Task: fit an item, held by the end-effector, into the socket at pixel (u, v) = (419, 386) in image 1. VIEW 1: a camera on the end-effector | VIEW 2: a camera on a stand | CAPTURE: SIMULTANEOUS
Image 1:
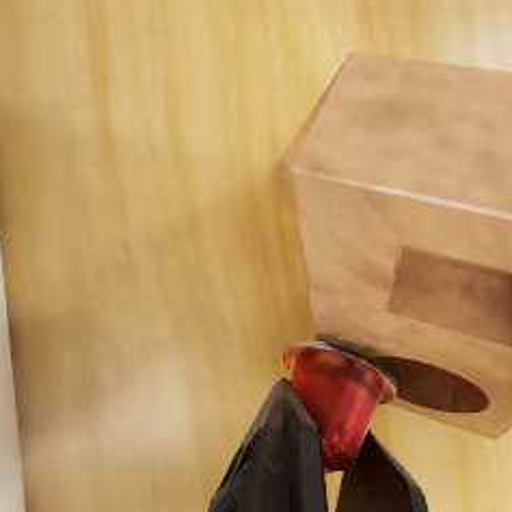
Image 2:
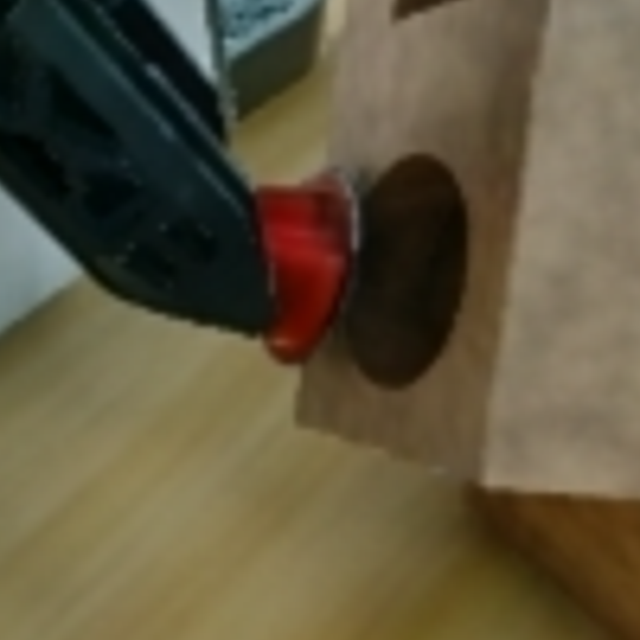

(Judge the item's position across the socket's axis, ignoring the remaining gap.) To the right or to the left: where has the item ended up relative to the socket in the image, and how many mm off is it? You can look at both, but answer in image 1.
To the left, 24.5 mm
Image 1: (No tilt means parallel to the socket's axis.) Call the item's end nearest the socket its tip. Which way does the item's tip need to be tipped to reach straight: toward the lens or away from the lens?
Toward the lens, by 6°.
